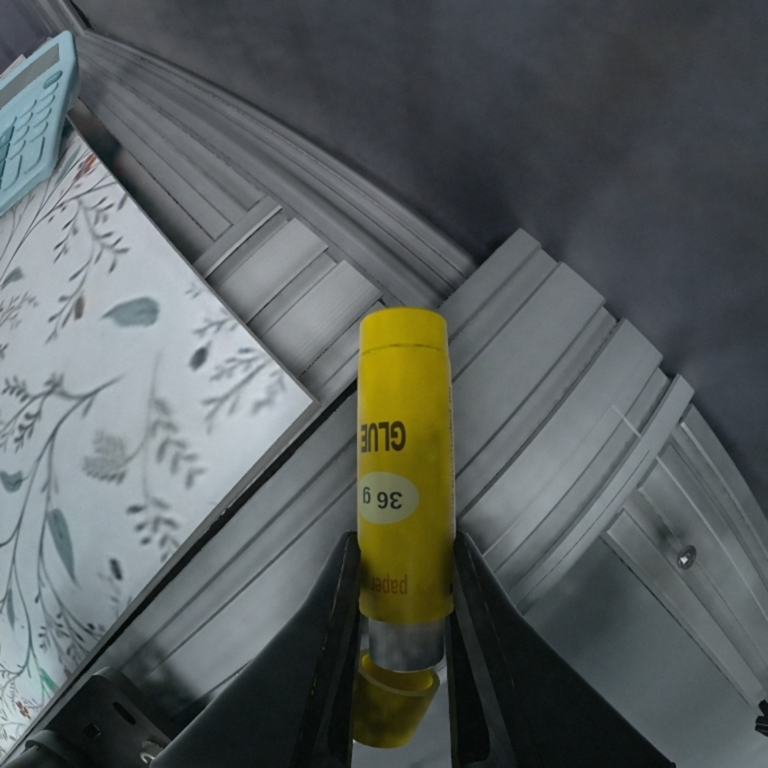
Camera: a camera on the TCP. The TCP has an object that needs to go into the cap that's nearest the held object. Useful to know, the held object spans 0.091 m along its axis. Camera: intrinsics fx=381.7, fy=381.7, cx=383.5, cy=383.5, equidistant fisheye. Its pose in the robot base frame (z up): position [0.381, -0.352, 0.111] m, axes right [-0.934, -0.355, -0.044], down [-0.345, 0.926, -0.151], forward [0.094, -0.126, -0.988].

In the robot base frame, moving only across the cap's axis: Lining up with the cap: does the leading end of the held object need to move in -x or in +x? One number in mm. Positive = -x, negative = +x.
0
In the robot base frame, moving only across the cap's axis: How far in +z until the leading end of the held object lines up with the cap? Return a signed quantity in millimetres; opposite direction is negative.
-5
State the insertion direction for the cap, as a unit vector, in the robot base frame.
[-0.04, 1.00, 0.06]
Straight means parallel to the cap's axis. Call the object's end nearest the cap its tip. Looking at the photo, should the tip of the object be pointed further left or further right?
It should be pointed further left.
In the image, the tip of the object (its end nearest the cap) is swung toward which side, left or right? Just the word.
right
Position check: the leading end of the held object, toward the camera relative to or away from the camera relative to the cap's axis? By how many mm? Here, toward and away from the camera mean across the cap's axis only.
5 mm toward
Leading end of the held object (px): (406, 657)
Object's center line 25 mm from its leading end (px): (406, 572)
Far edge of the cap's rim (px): (404, 656)
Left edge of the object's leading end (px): (370, 654)
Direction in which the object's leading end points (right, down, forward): [0.01, 0.97, -0.24]
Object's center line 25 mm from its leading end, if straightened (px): (439, 577)
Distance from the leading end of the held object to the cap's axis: 5 mm
